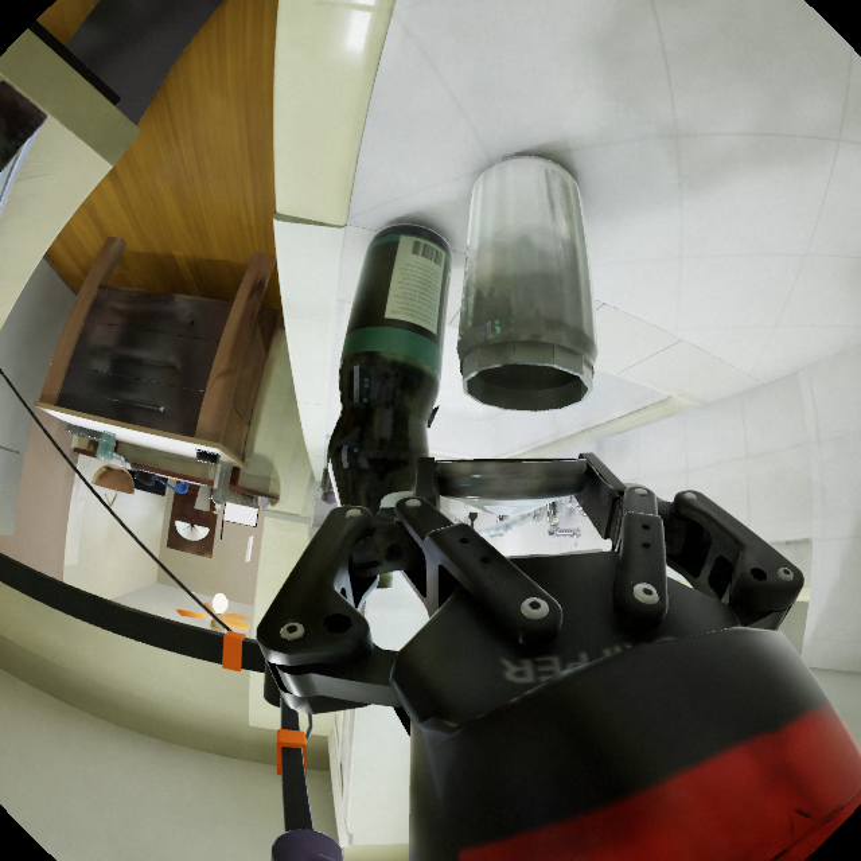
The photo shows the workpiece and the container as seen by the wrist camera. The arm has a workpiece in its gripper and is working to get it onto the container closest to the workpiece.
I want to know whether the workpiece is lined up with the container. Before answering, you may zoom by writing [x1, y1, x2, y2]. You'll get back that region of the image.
[350, 260, 680, 590]
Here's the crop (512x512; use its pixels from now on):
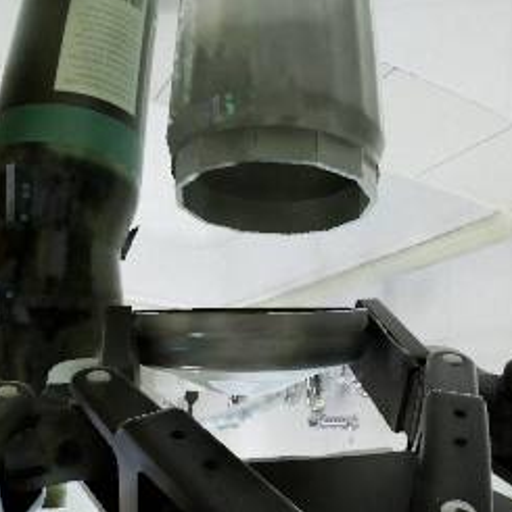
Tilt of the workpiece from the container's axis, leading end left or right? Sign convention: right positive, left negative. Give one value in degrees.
-4.4
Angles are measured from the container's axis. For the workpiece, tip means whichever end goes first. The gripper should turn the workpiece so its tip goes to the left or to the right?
So the tip goes to the right.
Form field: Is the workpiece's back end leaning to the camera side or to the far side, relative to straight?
The back end leans 13.1° to the far side.
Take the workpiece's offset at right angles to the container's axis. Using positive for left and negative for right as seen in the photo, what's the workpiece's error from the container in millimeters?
+6.7 mm
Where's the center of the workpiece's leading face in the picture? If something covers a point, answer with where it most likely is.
[245, 310]
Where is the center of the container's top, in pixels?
[274, 204]
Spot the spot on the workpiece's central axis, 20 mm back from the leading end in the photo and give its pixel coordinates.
[245, 381]
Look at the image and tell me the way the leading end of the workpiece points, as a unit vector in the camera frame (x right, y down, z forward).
[-0.01, -1.00, 0.05]
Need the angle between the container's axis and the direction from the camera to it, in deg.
68.5 deg
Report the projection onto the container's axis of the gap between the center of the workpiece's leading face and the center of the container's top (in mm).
33.3 mm
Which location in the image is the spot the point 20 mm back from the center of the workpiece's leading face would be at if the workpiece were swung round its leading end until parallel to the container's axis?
[239, 381]
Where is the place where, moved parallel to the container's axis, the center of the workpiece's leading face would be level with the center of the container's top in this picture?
[252, 198]
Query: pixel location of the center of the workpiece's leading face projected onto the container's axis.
[268, 313]
